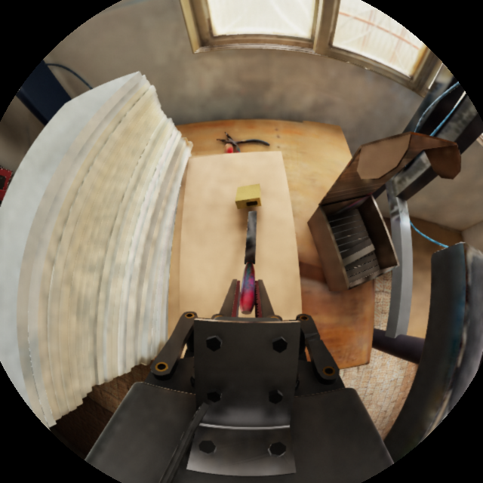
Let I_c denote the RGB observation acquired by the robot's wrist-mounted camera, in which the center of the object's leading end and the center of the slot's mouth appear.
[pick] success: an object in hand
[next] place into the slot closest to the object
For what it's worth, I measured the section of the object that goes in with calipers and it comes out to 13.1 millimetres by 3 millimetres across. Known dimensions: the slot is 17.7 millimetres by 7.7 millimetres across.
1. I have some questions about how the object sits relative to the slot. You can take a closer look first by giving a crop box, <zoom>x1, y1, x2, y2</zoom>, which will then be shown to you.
<zoom>210, 160, 310, 260</zoom>
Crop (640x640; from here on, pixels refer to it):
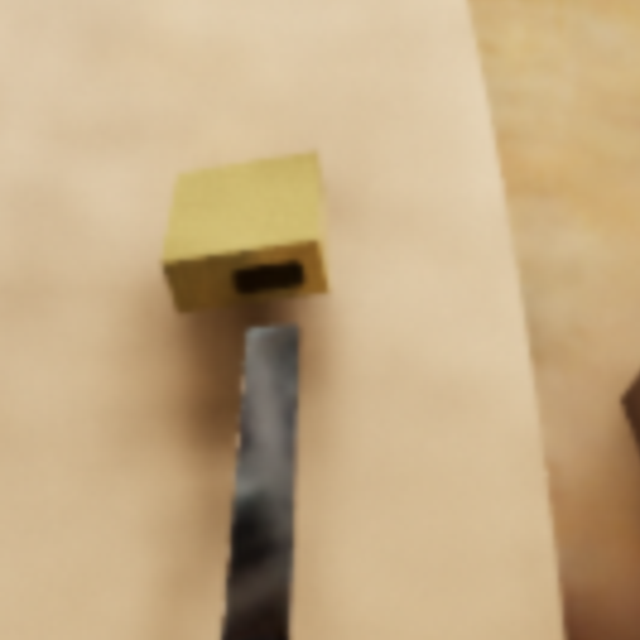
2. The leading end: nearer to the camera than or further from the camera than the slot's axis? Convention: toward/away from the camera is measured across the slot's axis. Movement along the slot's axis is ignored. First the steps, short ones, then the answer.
Leading end at (273, 329), slot at (268, 277)
Gap along the axis ≈ 8.0 mm
Pushed straight in, it lands at (274, 310)
Its miss has a component of 32.4 px further from the camera
Scale that way ≈ 3.31 px/mm
Offset = 32.4 / 3.31 = 9.8 mm
Answer: Further
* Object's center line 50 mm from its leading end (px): (266, 469)
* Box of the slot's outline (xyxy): [232, 261, 305, 294]
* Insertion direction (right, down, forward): [0.07, -0.72, 0.69]
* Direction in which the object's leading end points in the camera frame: [0.08, -0.71, 0.70]
